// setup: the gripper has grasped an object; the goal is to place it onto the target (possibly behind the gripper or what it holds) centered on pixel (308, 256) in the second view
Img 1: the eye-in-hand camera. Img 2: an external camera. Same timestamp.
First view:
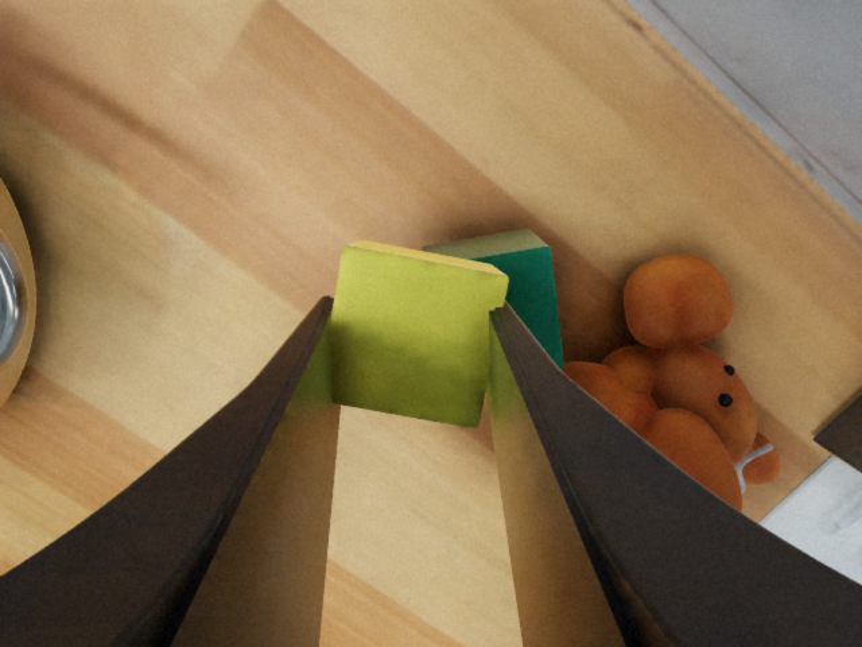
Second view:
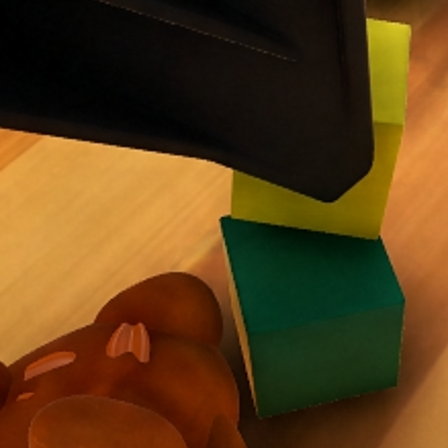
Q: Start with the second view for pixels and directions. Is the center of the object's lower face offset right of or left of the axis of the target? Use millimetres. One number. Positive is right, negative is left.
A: 1.3

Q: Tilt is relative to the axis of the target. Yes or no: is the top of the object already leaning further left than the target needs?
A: no

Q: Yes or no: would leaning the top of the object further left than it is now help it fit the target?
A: yes

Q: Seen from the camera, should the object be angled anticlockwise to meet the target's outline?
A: Yes

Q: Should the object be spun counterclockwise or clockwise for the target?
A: Counterclockwise

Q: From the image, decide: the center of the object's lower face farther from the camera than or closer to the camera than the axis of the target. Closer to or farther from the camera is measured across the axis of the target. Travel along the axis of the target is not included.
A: Farther

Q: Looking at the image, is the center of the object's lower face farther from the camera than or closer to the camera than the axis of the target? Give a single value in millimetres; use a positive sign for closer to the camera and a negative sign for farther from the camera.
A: -18.0
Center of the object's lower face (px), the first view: (415, 315)
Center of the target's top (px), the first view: (494, 320)
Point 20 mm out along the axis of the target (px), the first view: (505, 348)
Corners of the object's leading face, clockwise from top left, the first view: (360, 239), (493, 264), (468, 387), (339, 364)
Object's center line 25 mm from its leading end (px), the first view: (412, 335)
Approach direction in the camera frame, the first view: [-0.01, -0.28, 0.96]
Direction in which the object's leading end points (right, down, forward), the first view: [0.00, -0.16, 0.99]
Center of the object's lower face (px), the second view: (312, 176)
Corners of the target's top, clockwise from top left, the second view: (217, 215), (362, 187), (407, 301), (246, 336)
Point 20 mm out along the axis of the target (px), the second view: (306, 182)
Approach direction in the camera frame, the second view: [0.01, 0.68, 0.74]
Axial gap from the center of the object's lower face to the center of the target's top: 3.1 mm
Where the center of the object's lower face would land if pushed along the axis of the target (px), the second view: (312, 187)
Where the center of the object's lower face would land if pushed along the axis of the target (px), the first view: (415, 311)
